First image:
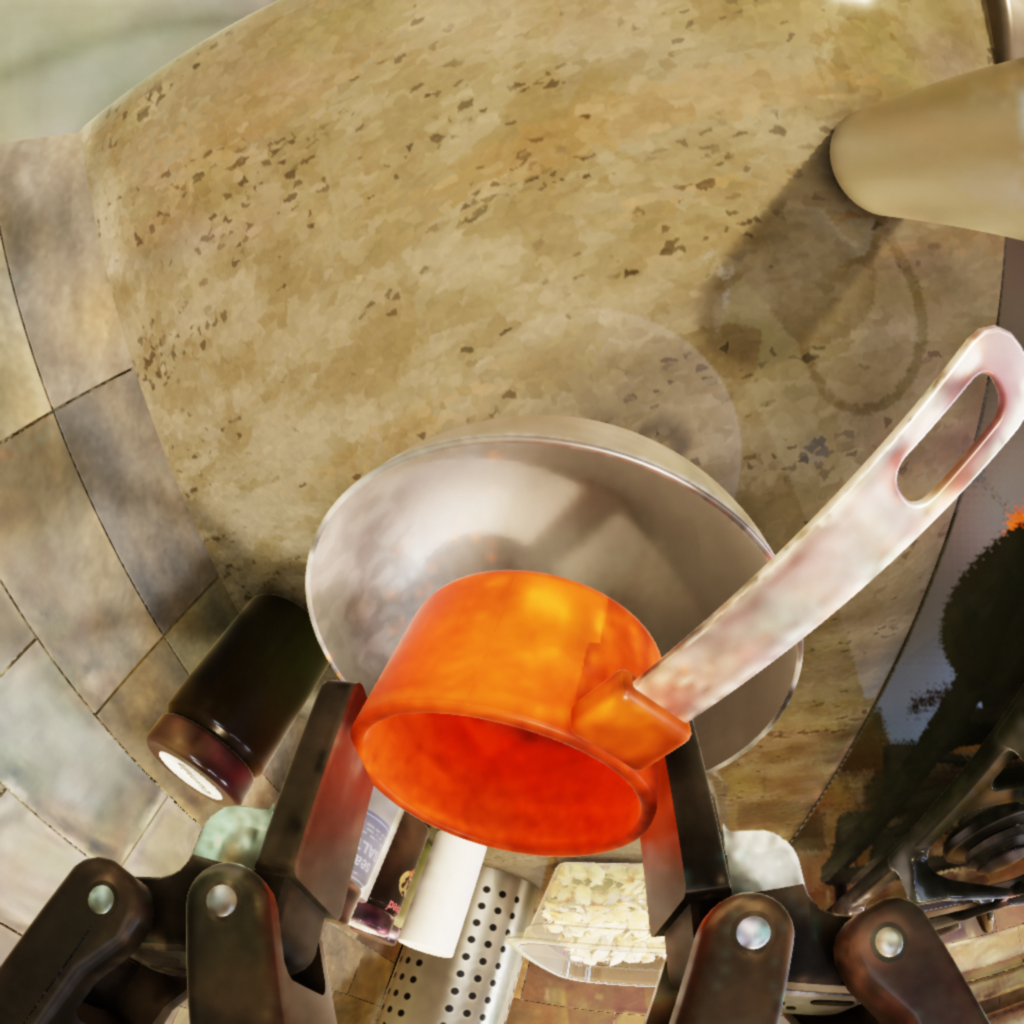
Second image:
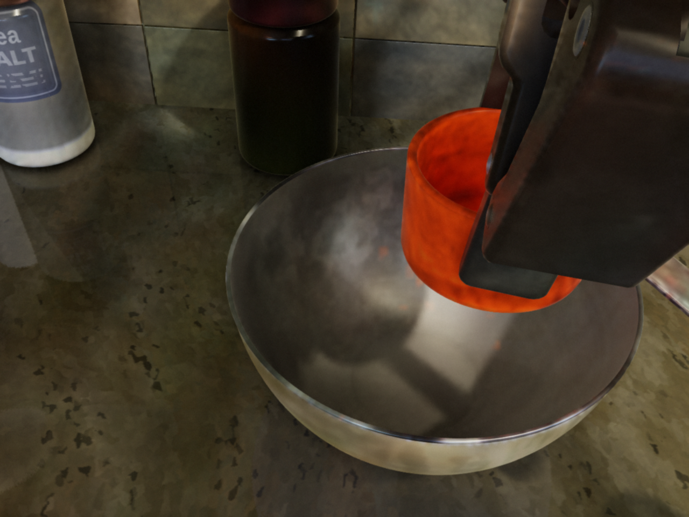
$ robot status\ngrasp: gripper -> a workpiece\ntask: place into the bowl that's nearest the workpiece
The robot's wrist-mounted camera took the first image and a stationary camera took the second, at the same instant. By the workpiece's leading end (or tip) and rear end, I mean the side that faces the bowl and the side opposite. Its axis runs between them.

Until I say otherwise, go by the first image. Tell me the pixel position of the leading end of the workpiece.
[536, 660]
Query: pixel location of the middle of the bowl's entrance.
[537, 677]
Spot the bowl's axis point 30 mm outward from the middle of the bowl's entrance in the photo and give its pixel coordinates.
[507, 786]
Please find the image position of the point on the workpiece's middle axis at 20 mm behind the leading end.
[512, 741]
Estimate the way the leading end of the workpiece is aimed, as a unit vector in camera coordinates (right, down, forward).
[0.24, -0.54, 0.80]
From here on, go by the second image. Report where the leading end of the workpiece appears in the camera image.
[490, 252]
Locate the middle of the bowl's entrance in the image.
[432, 263]
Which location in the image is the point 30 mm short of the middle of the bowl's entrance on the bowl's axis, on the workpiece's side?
[444, 182]
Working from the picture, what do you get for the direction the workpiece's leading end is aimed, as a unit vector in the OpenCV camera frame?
[-0.02, 0.73, 0.68]
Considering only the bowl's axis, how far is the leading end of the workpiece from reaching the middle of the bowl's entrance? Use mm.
8.6 mm
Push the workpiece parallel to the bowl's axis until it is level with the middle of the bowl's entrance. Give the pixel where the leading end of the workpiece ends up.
[485, 273]
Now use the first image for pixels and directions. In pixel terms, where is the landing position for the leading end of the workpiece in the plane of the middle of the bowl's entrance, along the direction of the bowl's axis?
[544, 631]
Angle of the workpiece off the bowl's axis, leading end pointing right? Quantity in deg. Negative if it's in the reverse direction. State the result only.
0
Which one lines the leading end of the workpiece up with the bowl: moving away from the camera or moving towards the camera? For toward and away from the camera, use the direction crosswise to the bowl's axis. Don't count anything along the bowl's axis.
away
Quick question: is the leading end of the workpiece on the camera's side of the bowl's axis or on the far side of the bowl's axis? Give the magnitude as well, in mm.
16.0 mm to the camera's side
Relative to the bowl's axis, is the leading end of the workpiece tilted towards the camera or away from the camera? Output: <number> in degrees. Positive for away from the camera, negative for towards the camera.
-1
